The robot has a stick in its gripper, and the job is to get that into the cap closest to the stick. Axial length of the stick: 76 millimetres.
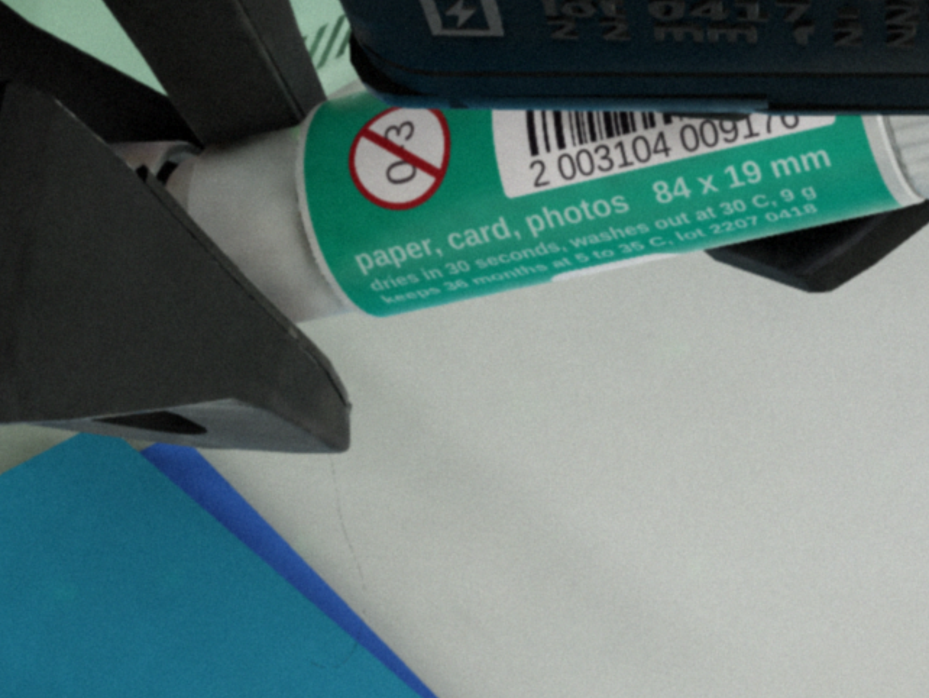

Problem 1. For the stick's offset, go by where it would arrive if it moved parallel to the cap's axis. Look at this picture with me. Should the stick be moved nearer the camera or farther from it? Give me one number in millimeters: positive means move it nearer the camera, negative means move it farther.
-1.5 mm

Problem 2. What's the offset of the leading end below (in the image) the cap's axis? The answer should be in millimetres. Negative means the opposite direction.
-0.5

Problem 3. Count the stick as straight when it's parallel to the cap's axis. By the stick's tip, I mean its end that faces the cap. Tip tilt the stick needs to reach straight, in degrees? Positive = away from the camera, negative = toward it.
-6.2°

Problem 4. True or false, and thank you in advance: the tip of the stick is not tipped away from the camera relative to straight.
False
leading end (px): [207, 244]
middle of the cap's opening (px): [188, 250]
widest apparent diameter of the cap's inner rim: 195 px
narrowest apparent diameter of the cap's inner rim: 88 px
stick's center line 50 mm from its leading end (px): [723, 122]
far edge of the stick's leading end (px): [252, 242]
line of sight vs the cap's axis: 63.4°
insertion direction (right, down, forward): [-0.96, -0.03, 0.26]
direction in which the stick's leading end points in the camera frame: [-0.91, 0.16, 0.38]
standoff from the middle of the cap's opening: 2.7 mm
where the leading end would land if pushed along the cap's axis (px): [180, 244]
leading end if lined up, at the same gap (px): [214, 250]
